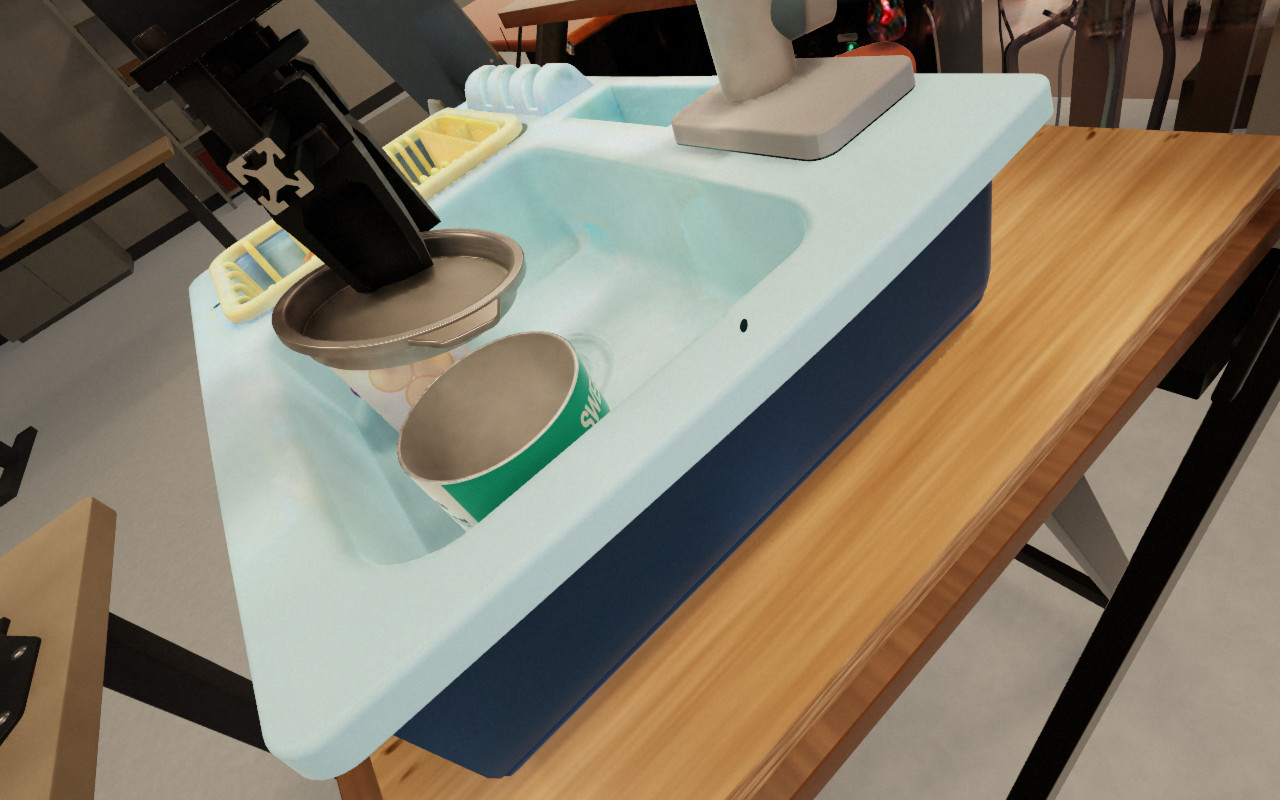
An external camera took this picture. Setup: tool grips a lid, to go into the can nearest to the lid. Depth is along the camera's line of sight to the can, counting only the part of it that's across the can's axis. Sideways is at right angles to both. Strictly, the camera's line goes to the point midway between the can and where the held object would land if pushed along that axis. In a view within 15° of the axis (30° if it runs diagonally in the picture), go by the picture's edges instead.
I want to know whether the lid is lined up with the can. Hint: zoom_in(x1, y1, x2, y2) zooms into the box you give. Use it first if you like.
zoom_in(140, 160, 640, 660)
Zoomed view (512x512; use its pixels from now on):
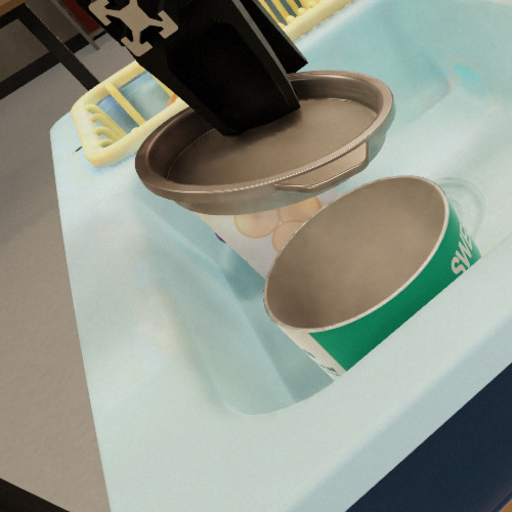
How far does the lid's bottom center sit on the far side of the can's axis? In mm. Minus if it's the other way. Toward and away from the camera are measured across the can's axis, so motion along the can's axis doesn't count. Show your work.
Bottom at (280, 153), can at (353, 245)
Gap along the axis ≈ 34.6 mm
Pushed straight in, it lands at (353, 245)
Its miss has a component of 0.7 px further from the camera
Scale that way ≈ 1.88 px/mm
Offset = 0.7 / 1.88 = 0.4 mm
=> +0.4
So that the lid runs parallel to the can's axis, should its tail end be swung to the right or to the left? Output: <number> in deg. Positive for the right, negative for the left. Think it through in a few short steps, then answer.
Bottom at (280, 153)
10 mm back along its center line: (265, 117)
If it were straight, that would be at (254, 121)
The difference has a component of 11.4 px to the right
At about 4.21 px/mm, that's 11.4 / 4.21 = 2.7 mm
Its tail end leans asin(2.7 / 10) = 16° that way, so its bottom points to the left
=> -16
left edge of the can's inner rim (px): (269, 309)
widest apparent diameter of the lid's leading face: 226 px
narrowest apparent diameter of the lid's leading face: 95 px
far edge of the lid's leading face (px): (254, 118)
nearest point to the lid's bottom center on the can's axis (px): (280, 153)
